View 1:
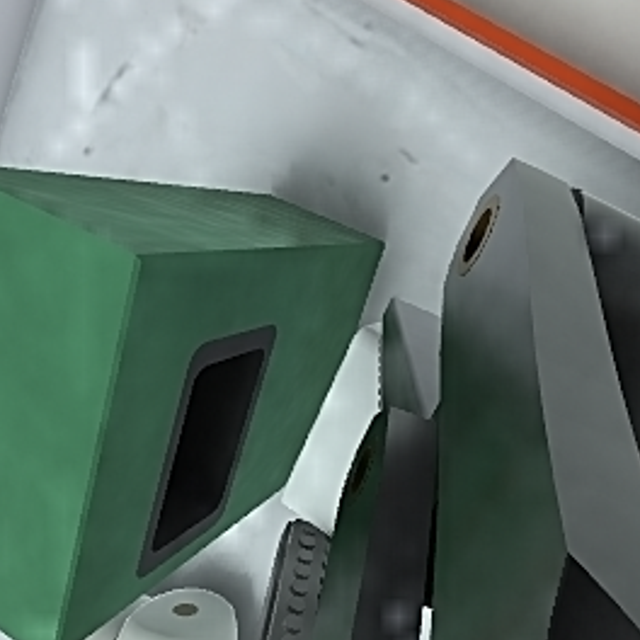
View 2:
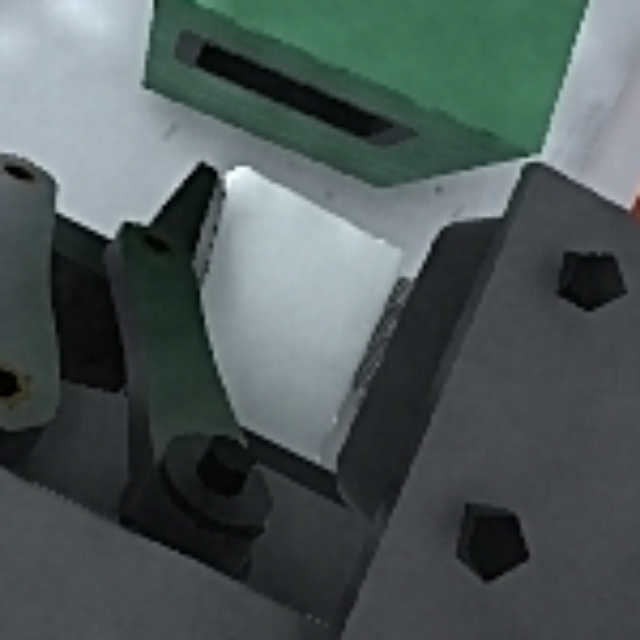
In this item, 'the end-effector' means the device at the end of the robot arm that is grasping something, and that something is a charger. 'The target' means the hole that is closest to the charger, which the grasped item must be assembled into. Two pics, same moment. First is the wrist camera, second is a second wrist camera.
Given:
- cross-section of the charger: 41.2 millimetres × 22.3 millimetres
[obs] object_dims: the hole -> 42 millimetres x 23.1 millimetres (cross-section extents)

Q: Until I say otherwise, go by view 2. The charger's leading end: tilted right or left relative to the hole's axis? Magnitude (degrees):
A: Right, 5°

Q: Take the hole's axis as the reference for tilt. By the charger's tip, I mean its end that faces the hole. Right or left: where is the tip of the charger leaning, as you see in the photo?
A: right

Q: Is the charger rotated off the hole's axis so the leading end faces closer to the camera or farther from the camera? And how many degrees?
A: Farther, 3°

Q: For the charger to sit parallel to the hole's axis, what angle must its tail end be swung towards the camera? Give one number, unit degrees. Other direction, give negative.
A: -3

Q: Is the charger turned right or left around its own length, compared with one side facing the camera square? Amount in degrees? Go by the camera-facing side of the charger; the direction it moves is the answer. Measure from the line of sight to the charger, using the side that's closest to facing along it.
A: Right, 12°

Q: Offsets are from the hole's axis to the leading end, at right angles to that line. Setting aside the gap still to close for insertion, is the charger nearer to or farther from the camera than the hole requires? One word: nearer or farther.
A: farther

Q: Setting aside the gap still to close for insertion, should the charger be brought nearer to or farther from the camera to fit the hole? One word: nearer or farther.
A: nearer
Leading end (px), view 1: (339, 406)
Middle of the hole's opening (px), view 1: (210, 447)
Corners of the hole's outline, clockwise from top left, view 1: (197, 368), (267, 345), (219, 508), (148, 557)
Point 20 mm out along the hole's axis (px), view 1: (292, 492)
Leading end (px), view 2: (314, 212)
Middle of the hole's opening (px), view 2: (290, 93)
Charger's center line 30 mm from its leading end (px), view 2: (252, 339)
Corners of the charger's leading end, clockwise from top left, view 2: (225, 172), (241, 162), (412, 255), (378, 255)
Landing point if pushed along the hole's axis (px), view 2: (345, 130)
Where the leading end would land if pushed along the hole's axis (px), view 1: (259, 367)
